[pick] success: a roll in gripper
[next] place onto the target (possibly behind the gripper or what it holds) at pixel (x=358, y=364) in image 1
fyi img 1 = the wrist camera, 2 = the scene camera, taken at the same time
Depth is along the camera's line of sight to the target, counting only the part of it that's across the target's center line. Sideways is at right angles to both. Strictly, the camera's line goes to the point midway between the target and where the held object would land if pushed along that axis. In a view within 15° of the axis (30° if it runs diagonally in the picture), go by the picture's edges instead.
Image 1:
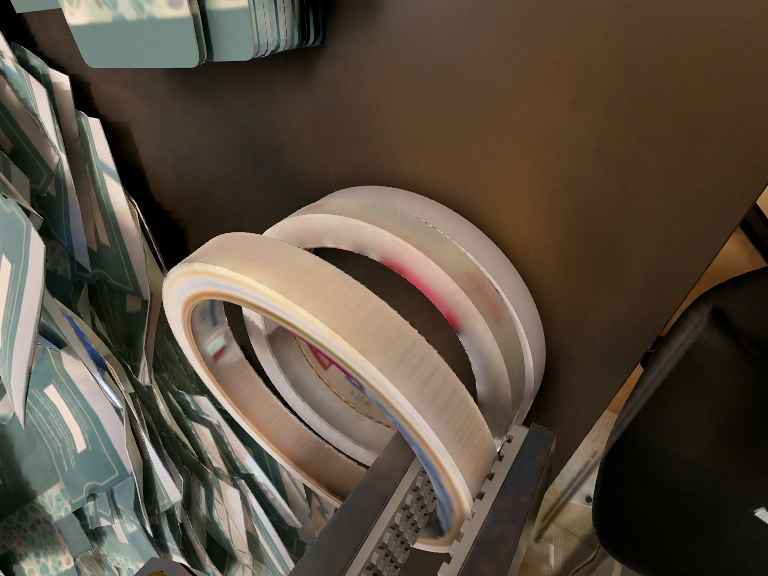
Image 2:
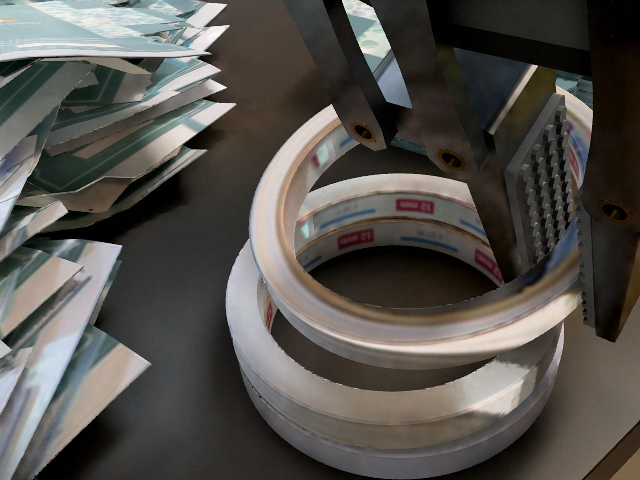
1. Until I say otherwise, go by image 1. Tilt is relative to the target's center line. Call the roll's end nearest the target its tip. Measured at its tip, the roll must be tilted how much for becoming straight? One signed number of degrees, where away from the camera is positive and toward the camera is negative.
+11°
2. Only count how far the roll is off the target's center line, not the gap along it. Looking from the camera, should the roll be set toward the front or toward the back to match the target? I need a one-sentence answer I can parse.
It should be set toward the back.
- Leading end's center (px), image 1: [333, 387]
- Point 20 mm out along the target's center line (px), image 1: [317, 408]
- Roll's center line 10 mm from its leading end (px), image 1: [307, 417]
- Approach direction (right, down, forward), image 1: [0.51, -0.50, 0.70]
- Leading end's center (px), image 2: [431, 214]
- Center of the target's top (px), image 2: [393, 277]
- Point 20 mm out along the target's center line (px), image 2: [393, 225]
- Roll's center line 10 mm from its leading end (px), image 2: [426, 188]
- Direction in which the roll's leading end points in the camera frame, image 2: [0.24, 0.63, 0.74]
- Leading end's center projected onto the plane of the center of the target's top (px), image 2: [428, 264]
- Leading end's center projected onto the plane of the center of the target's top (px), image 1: [372, 344]
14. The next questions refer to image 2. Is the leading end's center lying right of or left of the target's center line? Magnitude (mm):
Right, 10.0 mm
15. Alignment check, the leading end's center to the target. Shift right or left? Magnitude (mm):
Left, 10.0 mm
